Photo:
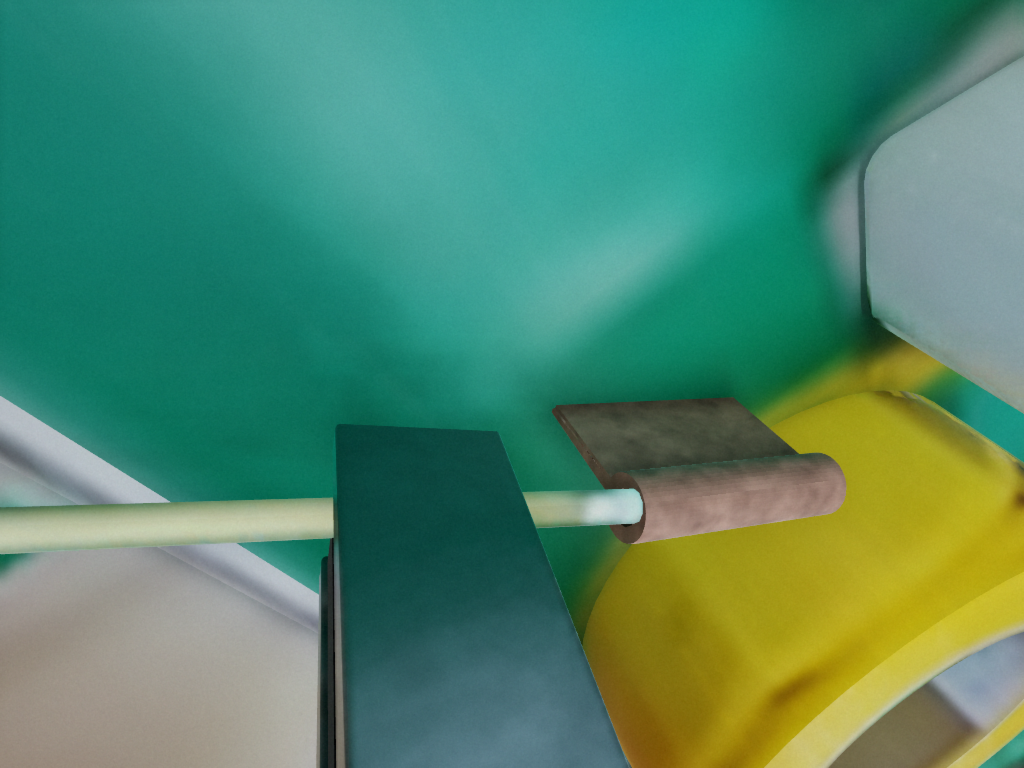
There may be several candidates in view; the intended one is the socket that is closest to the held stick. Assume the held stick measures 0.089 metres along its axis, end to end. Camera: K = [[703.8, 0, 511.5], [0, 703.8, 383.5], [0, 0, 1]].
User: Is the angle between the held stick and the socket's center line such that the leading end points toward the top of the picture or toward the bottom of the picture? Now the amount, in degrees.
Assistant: Down, 4°
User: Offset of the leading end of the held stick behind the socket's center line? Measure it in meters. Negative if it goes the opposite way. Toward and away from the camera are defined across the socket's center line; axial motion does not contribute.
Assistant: -0.005
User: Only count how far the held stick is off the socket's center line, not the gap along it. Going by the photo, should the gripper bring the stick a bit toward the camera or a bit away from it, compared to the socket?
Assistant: A bit away from the camera, 5 mm.
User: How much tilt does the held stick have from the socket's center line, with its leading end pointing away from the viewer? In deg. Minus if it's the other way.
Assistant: -5
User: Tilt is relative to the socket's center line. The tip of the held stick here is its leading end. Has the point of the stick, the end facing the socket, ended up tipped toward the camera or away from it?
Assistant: Toward the camera
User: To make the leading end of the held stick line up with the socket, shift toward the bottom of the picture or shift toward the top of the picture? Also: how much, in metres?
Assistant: 0.000 m
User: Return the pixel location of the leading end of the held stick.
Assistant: (634, 506)
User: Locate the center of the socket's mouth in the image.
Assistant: (624, 507)
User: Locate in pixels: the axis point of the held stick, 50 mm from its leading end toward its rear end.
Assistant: (301, 519)
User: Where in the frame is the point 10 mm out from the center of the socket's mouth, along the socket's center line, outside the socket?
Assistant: (571, 514)
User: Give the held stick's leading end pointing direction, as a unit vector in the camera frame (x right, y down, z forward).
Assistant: [0.94, 0.03, 0.34]
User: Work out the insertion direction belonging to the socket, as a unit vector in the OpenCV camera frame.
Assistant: [0.90, -0.03, 0.44]
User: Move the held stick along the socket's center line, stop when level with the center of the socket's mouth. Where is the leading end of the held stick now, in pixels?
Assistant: (642, 505)
